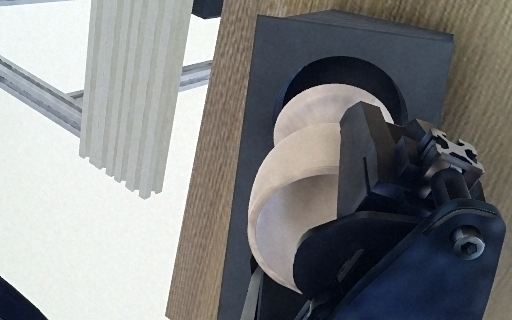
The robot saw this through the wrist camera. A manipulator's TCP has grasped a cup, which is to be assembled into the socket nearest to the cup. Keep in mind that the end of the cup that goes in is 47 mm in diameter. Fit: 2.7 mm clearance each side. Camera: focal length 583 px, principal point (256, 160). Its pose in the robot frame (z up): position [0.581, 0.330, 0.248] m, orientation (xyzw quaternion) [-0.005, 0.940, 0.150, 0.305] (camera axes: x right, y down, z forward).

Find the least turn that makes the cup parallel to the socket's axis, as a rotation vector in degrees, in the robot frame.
[18, 0, 9]

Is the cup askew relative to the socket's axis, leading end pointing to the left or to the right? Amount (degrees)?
left, 2°

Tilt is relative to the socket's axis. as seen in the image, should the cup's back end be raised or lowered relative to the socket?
it should be raised.

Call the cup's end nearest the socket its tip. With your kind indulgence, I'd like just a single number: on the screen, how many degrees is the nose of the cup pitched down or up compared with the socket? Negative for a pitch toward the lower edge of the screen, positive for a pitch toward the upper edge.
+20°

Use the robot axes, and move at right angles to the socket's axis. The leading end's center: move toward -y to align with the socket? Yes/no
yes

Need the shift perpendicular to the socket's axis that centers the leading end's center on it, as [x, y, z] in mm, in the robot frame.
[-1.2, -1.8, -0.8]

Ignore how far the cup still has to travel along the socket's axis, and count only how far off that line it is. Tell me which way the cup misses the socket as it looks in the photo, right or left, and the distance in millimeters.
Left, 1.3 millimeters

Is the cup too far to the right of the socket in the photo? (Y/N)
N

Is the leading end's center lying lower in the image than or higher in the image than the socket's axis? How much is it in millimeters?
lower, 1.9 mm

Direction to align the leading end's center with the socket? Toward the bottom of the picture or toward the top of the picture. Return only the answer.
up
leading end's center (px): (333, 137)
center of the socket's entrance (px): (338, 124)
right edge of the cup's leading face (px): (395, 138)
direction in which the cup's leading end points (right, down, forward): [0.12, -0.52, 0.84]
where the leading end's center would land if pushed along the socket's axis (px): (335, 129)
